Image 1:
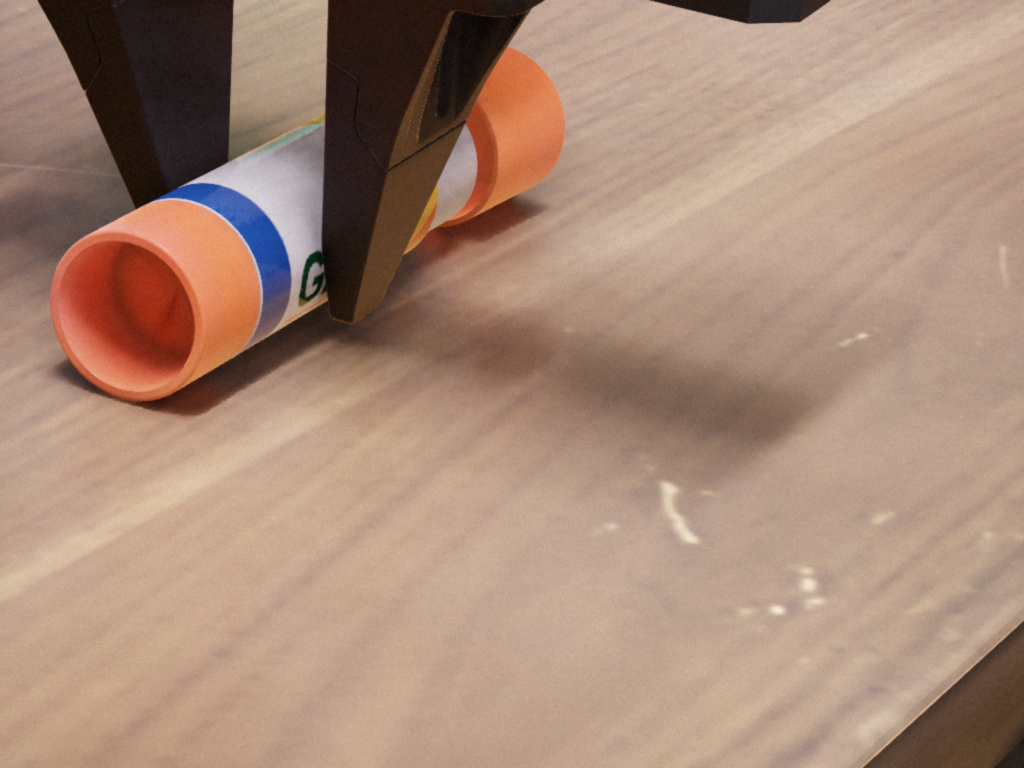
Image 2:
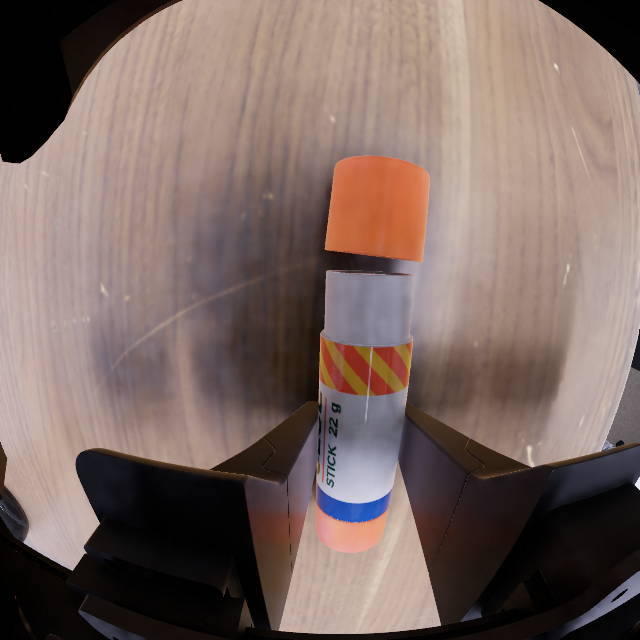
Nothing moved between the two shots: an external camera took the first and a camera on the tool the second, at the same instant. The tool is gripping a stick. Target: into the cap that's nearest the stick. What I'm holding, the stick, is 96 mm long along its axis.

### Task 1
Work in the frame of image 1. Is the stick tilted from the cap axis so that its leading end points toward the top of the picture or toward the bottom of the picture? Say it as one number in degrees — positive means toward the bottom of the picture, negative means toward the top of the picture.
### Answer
-2
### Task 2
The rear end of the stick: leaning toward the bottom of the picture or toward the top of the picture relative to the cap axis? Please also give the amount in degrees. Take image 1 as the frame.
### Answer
2° down
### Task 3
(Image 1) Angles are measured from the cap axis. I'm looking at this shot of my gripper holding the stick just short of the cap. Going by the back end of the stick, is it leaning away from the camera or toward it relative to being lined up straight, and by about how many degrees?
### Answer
Toward the camera, 4°
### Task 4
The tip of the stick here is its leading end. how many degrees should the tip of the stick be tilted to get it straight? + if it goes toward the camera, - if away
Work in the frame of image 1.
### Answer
+4°
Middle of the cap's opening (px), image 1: (429, 149)
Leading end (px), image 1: (412, 156)
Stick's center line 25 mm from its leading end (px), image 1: (345, 194)
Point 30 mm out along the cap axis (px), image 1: (336, 192)
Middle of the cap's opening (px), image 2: (373, 255)
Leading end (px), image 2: (370, 272)
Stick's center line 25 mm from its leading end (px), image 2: (365, 358)
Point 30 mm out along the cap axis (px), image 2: (359, 358)
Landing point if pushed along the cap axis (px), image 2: (372, 255)
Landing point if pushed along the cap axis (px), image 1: (427, 150)
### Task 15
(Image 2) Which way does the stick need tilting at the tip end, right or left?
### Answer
Right
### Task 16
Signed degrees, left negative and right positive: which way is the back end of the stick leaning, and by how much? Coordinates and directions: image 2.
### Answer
+5°
